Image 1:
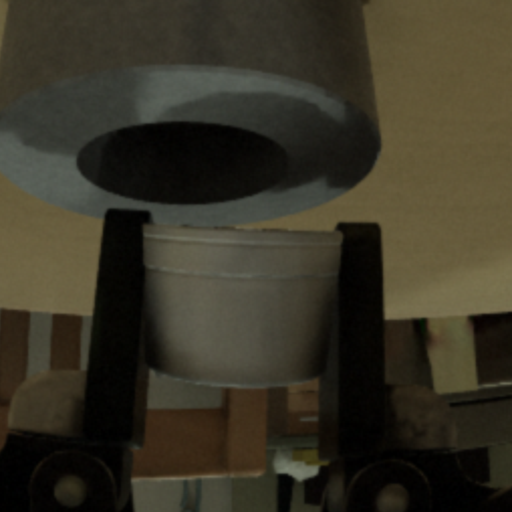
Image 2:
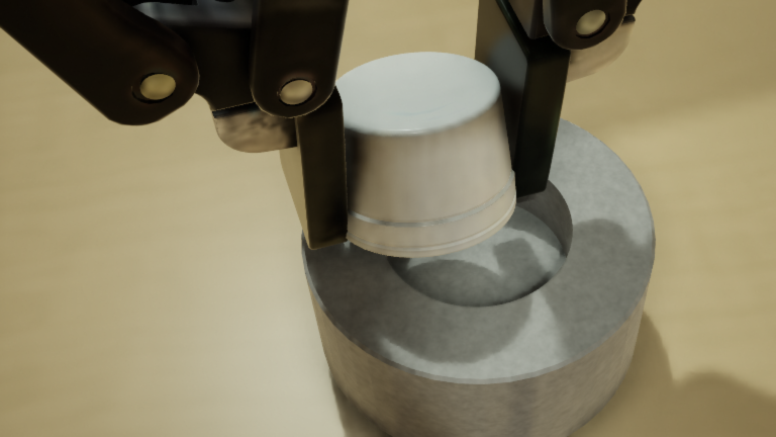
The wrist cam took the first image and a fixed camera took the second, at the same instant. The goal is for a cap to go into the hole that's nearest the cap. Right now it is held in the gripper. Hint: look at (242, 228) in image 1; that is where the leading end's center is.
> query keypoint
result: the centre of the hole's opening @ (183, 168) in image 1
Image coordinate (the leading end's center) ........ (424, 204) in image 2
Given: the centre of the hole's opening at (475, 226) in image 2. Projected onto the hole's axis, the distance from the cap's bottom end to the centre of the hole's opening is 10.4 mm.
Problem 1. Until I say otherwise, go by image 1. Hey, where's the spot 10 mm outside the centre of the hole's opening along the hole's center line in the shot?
(183, 225)
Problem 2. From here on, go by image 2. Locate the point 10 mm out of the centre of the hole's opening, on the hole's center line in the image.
(475, 192)
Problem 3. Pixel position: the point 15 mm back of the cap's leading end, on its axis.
(416, 131)
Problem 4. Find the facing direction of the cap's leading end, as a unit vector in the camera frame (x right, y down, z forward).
[0.11, 0.83, 0.55]
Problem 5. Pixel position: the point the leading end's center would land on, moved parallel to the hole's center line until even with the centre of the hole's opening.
(426, 239)
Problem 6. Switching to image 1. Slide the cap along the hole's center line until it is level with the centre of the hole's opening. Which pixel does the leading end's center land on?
(241, 169)
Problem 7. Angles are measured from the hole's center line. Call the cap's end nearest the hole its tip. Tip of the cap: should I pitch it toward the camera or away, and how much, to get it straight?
Away, 18°
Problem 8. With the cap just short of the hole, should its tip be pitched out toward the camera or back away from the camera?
Back away from the camera
